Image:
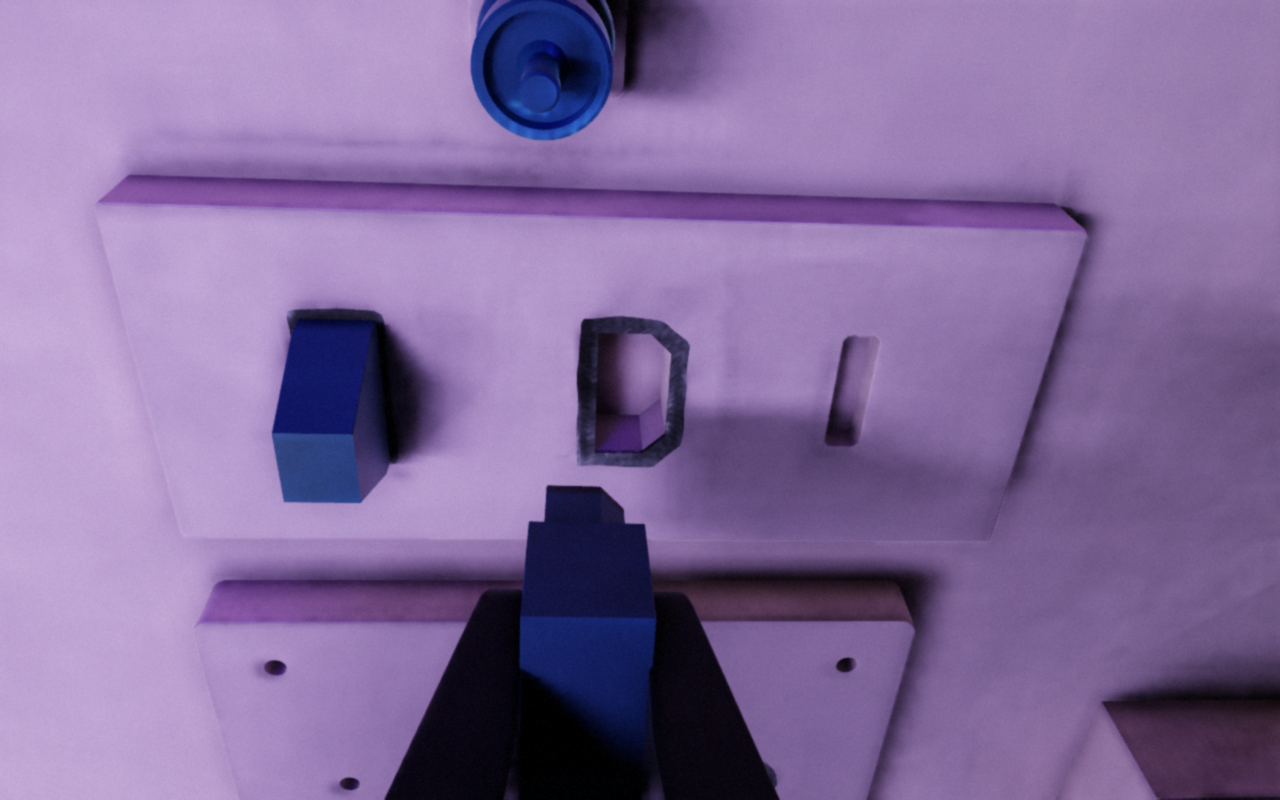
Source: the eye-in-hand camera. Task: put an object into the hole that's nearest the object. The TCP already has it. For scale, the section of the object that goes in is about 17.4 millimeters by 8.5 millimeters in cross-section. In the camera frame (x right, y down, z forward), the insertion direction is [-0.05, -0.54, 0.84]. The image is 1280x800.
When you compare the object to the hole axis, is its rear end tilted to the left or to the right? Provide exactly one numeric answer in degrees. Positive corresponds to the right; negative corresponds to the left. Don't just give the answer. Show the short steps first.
Leading end at (583, 554)
20 mm back along its center line: (583, 672)
If it were straight, that would be at (583, 696)
The difference has a component of 1.6 px to the right
At about 10.68 px/mm, that's 1.6 / 10.68 = 0.1 mm
Its rear end leans asin(0.1 / 20) = 0° that way
So: 0
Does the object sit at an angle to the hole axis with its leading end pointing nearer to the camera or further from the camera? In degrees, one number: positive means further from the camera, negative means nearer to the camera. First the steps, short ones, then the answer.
Leading end at (583, 554)
20 mm back along its center line: (583, 672)
If it were straight, that would be at (583, 696)
The difference has a component of 22.0 px nearer to the camera
At about 7.28 px/mm, that's 22.0 / 7.28 = 3.0 mm
Its rear end leans asin(3.0 / 20) = 9° that way, so its leading end points further from the camera
So: 9
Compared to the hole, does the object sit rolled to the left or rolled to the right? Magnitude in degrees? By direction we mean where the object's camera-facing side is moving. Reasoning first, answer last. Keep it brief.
Across its leading end, its midline runs from (544, 553) to (620, 555)
Matched to the hole, that would run from (544, 554) to (620, 554)
So it's rolled about 1° to the right
So: right, 1 deg
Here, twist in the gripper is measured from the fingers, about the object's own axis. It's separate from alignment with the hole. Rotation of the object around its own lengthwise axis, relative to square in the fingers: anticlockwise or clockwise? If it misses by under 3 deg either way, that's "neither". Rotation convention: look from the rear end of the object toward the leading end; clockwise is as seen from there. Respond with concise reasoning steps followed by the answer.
Across its leading end, its midline runs from (544, 553) to (620, 555)
Square in the fingers, that would run from (544, 553) to (620, 554)
So it's rolled about 0°
So: neither
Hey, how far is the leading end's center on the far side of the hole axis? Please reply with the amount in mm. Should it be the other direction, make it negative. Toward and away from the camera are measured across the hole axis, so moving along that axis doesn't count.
5.3
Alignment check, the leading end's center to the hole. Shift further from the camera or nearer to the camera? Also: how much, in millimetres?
nearer, 5.3 mm
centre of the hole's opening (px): (632, 395)
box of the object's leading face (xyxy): [543, 485, 623, 618]
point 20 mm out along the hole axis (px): (640, 490)
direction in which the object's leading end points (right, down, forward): [-0.06, -0.41, 0.91]
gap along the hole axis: 24.2 mm
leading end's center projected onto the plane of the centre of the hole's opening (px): (582, 431)
